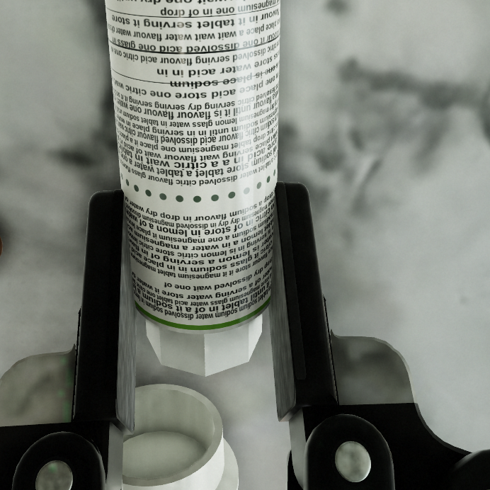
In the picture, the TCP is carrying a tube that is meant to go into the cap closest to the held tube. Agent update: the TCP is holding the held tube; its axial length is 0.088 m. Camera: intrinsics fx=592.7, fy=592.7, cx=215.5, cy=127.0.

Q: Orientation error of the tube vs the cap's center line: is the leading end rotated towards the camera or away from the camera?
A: away

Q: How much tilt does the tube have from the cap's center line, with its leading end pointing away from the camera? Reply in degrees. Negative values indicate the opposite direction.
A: 7

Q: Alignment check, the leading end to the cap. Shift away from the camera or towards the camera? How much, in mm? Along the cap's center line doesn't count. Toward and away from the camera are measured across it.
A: 2.8 mm towards

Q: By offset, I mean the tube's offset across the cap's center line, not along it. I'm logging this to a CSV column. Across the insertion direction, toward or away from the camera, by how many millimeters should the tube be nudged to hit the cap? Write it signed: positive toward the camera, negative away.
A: 2.8

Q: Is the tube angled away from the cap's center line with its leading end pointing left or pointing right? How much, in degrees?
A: 1° right

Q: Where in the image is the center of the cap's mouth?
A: x=154, y=429

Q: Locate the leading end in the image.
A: x=204, y=333

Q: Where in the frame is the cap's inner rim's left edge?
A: x=93, y=434

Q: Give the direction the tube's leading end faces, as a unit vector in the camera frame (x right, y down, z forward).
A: [0.02, 0.93, 0.36]

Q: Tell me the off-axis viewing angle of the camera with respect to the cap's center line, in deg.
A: 49

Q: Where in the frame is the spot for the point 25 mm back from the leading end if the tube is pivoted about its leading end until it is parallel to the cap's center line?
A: x=201, y=221

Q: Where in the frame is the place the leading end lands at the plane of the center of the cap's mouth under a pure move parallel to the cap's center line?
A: x=206, y=415
